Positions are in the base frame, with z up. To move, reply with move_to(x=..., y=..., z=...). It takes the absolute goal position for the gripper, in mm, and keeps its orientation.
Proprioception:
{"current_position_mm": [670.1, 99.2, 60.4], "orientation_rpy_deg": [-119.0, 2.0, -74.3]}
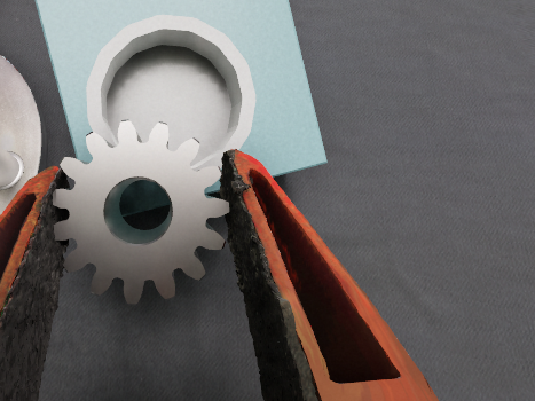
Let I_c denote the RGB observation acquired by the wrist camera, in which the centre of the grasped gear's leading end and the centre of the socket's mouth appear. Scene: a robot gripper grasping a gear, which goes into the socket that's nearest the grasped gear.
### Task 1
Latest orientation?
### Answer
[-119.0, 2.0, -74.3]
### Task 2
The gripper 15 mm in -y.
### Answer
move_to(x=670.1, y=84.2, z=60.4)
